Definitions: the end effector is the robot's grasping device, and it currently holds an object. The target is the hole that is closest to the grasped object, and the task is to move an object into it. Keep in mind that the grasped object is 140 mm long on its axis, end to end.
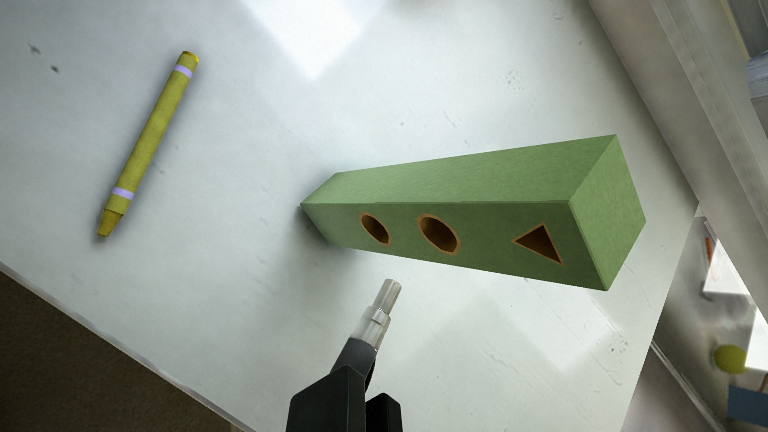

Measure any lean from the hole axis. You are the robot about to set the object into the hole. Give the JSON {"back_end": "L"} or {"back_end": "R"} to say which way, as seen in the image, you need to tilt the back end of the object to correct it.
{"back_end": "L"}
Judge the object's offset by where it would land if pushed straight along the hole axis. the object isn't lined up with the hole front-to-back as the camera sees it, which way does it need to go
forward, toward the camera
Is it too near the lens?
No
